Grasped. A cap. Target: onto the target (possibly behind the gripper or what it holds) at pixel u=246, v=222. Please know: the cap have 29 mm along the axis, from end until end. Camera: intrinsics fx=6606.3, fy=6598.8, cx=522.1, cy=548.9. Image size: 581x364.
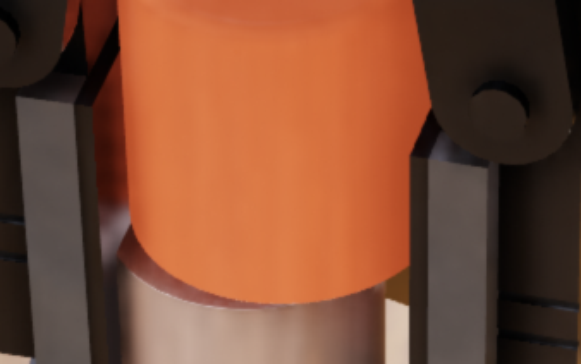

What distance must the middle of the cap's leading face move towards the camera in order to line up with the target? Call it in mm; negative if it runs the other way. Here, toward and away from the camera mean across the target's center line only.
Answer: -1.1

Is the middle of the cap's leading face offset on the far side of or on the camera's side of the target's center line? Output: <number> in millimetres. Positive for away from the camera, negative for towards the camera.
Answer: -1.1

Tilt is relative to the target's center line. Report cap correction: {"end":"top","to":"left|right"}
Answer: {"end":"top","to":"right"}

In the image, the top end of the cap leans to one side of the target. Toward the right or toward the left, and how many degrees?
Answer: Toward the left, 2°

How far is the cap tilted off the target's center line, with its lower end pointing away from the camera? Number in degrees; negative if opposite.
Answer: 1
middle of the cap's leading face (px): (288, 203)
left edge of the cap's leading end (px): (129, 209)
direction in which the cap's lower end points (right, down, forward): [0.01, 0.75, 0.67]
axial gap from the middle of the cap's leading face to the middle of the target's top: 2.8 mm
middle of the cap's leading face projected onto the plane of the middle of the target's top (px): (288, 229)
